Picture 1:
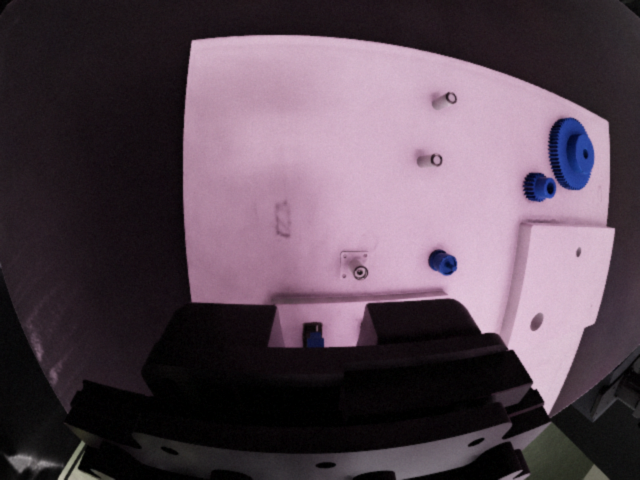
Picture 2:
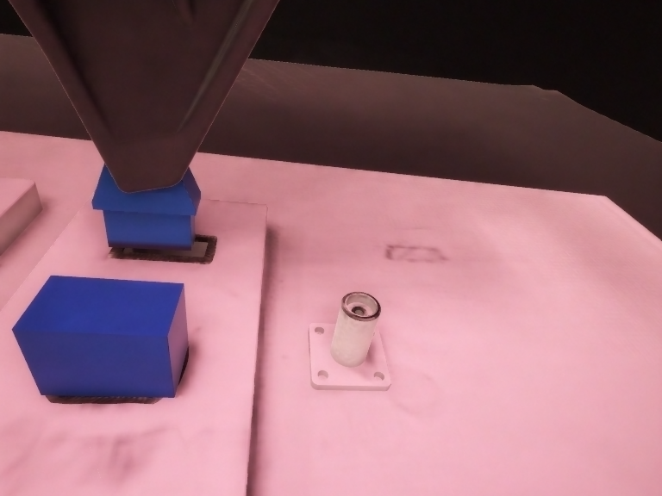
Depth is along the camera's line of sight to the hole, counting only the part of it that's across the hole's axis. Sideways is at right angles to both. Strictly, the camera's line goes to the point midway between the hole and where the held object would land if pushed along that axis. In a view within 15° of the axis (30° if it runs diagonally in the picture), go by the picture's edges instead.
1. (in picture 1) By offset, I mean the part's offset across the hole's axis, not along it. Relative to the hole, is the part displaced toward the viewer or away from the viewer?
Away from the viewer
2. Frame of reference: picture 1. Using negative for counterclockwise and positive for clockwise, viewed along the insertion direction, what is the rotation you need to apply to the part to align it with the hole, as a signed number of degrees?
+3°
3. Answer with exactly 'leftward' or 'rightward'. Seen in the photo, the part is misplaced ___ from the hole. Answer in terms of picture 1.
rightward
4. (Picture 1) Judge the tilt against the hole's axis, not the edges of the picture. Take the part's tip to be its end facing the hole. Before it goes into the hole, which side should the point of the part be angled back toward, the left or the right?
It should be angled back toward the left.
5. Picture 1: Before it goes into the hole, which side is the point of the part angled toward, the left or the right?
It's angled toward the right.
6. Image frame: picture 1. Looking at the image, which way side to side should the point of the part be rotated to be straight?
Left
